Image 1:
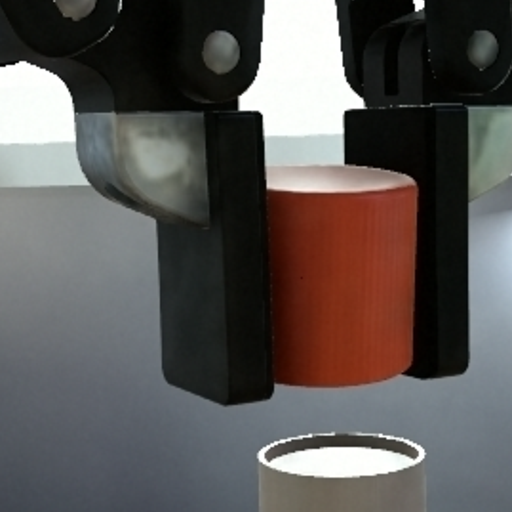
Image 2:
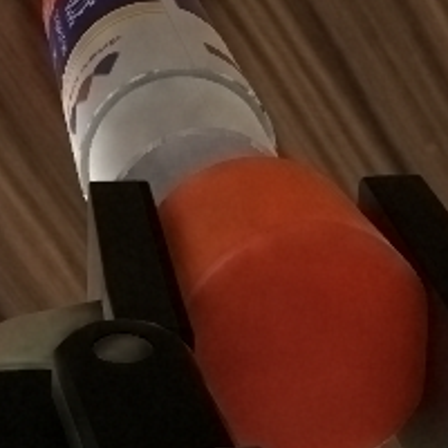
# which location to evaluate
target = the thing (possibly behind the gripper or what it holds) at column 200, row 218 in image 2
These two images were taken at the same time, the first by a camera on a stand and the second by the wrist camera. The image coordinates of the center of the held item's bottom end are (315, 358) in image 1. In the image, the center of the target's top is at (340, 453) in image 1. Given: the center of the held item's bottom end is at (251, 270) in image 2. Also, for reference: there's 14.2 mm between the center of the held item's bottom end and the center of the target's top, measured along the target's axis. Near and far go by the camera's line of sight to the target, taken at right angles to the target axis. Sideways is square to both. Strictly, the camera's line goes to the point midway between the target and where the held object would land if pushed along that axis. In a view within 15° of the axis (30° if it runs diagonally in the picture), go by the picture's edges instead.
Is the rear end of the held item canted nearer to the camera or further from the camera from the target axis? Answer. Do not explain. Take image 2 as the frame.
nearer

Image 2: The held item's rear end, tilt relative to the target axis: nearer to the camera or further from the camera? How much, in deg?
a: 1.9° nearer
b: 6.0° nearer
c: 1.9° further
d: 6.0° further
b

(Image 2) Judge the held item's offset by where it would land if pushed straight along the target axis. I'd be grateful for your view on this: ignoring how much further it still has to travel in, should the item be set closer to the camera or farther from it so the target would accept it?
closer

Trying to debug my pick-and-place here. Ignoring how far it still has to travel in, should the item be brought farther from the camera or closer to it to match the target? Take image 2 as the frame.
Closer

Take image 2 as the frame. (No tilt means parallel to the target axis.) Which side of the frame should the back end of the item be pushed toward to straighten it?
Left
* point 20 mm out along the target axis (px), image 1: (337, 314)
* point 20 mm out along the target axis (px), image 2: (230, 291)
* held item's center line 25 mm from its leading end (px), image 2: (304, 352)
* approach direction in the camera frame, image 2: [-0.07, -0.36, 0.93]
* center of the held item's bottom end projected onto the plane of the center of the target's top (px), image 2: (229, 220)
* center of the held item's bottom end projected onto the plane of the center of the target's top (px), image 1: (318, 456)
